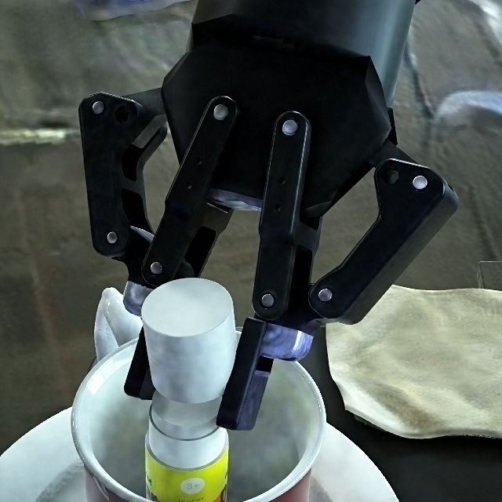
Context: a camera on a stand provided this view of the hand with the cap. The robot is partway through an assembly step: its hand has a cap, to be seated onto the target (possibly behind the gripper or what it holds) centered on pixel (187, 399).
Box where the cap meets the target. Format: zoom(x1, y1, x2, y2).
zoom(110, 280, 290, 460)
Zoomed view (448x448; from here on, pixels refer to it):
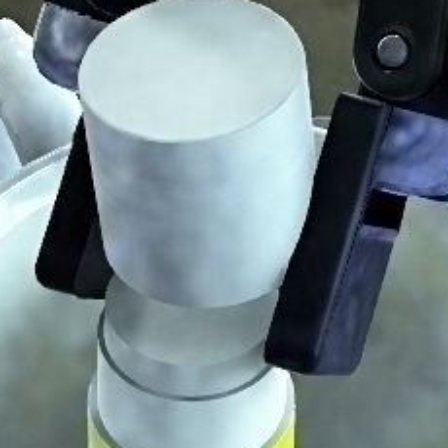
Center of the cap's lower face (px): (213, 229)
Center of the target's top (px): (192, 298)
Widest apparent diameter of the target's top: 176 px
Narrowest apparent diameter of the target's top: 127 px
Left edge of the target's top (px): (103, 297)
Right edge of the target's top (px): (280, 298)
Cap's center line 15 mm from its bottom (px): (202, 149)
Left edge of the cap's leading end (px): (103, 237)
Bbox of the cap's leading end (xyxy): [104, 155, 322, 309]
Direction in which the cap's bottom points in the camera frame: [0.07, 0.79, 0.61]
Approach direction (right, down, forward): [-0.04, 0.78, 0.63]
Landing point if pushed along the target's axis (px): (212, 291)
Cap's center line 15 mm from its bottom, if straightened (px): (214, 150)
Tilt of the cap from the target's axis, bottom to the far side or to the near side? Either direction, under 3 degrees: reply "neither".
neither
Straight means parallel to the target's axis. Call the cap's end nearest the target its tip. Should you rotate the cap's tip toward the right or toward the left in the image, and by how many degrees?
Toward the left, 6°
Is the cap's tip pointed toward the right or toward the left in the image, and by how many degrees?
Toward the right, 6°
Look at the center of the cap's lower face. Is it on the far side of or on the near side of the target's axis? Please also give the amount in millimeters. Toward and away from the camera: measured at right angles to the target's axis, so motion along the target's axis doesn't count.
Far side, 1.4 mm
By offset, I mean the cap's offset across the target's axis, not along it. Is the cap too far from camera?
Yes
